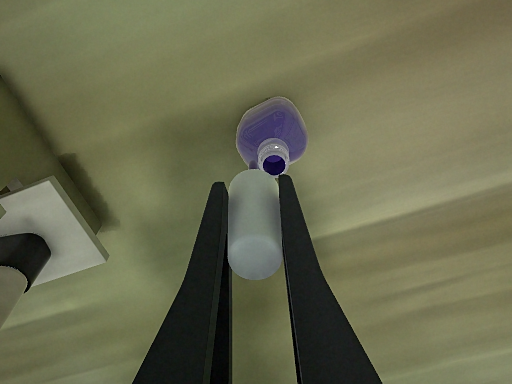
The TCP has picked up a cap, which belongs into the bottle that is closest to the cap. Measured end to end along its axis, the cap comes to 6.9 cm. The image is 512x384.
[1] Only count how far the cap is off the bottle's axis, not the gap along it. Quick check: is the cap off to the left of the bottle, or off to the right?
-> It's off to the left.
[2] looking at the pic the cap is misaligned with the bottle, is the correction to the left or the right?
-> to the right
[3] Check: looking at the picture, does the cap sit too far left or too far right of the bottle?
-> Too far left
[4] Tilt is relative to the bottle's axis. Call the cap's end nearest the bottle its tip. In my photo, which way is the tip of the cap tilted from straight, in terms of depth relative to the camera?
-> Away from the camera
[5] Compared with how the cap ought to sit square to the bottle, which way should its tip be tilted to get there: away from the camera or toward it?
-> Toward it
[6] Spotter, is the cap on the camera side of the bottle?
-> Yes
